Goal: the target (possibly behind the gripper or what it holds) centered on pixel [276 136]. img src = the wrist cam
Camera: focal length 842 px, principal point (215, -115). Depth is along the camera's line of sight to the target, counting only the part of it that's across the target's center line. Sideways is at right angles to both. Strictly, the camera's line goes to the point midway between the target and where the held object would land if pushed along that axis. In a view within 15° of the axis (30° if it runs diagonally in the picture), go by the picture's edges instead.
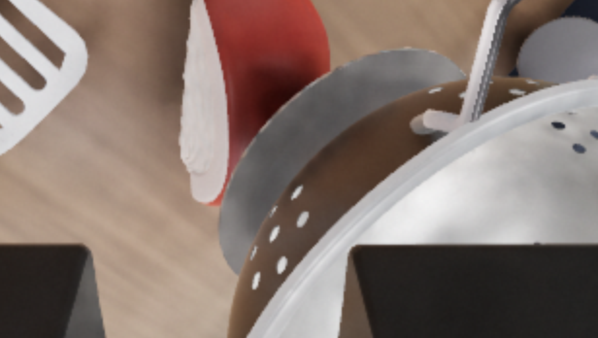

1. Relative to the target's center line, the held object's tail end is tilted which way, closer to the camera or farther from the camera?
Farther

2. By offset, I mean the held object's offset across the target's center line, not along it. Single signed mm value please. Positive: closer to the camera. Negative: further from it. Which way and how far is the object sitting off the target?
2

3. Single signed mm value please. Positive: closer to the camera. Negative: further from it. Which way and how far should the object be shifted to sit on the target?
-2

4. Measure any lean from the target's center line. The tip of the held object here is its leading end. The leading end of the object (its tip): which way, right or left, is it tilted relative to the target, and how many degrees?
Right, 4°

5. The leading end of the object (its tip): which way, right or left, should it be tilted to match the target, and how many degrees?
Left, 4°

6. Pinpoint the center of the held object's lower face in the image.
(351, 172)

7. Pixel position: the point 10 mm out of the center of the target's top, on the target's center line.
(299, 162)

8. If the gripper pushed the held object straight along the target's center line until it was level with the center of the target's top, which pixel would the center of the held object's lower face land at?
(293, 111)
